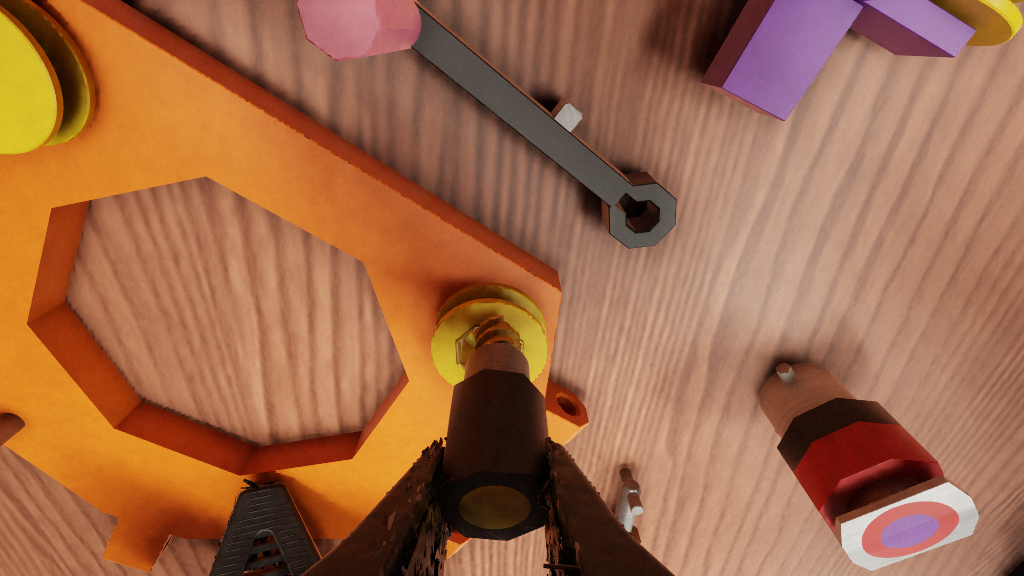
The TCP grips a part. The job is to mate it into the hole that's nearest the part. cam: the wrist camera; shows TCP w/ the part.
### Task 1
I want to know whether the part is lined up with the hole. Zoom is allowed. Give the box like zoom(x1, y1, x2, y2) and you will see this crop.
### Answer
zoom(360, 220, 640, 500)
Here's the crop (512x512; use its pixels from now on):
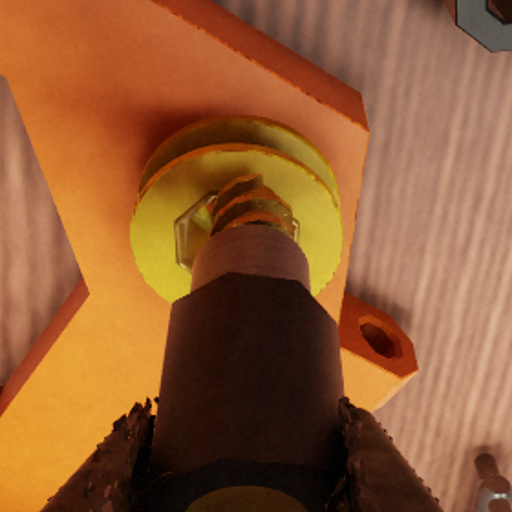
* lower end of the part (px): (252, 202)
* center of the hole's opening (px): (236, 244)
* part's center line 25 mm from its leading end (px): (250, 320)
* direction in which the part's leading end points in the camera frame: [-0.01, -0.52, 0.85]
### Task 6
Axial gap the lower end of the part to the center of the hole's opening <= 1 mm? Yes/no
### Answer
yes
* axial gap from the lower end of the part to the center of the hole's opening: 1 mm
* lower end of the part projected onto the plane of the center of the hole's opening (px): (252, 200)
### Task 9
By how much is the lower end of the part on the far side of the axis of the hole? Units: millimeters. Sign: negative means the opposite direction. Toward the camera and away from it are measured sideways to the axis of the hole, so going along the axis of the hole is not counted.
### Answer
-8
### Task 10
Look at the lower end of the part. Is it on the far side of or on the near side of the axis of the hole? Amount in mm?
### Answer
8 mm to the near side
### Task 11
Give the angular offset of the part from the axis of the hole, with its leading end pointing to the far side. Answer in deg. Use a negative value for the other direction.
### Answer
-3
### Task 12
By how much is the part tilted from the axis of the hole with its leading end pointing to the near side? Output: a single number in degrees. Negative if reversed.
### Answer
3
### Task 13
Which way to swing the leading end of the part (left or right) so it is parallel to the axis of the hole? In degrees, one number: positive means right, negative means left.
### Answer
0
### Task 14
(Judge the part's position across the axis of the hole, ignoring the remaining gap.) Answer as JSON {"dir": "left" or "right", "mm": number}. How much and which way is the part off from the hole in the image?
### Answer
{"dir": "right", "mm": 2}
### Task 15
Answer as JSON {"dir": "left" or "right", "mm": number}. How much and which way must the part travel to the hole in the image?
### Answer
{"dir": "left", "mm": 2}
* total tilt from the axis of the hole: 3 degrees
